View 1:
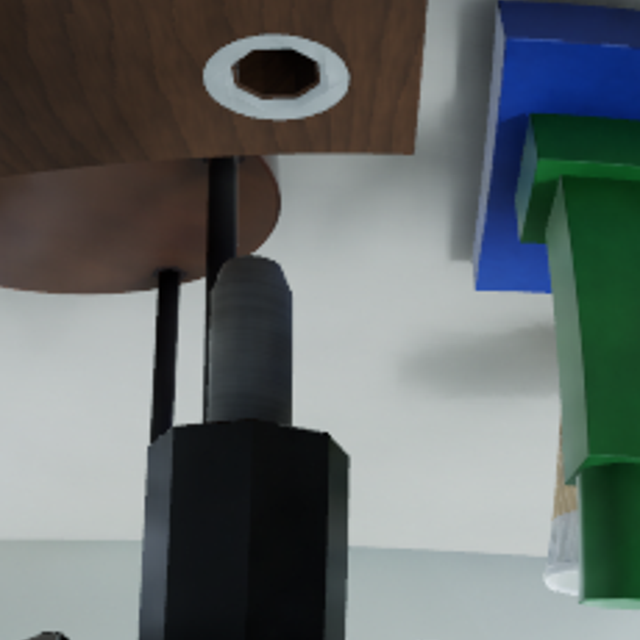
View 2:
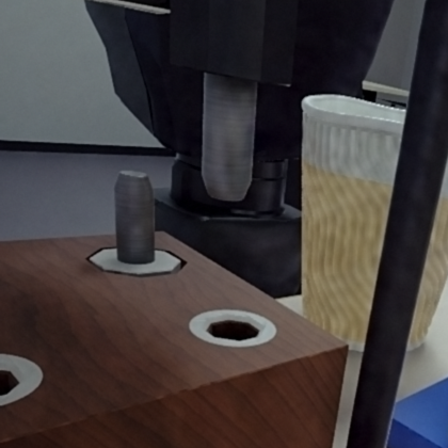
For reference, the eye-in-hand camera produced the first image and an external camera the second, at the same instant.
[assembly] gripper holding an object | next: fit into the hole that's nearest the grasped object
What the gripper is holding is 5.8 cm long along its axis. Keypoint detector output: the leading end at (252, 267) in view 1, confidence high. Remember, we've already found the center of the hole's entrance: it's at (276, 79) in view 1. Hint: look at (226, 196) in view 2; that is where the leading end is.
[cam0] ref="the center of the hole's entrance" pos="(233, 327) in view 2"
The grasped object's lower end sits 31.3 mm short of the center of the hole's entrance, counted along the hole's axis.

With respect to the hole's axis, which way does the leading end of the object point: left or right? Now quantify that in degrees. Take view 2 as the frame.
0°
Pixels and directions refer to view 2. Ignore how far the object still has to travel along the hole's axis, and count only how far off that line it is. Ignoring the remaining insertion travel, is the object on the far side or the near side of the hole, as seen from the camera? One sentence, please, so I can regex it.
It is on the near side.
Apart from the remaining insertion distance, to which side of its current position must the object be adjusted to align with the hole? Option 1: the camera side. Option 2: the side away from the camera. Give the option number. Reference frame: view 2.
2
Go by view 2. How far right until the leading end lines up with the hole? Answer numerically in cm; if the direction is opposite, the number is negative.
0.33
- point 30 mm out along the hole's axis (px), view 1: (279, 260)
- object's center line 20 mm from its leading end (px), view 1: (249, 415)
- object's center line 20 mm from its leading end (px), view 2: (230, 96)
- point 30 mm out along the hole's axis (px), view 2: (241, 203)
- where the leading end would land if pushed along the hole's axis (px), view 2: (219, 328)
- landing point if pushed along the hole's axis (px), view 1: (250, 77)
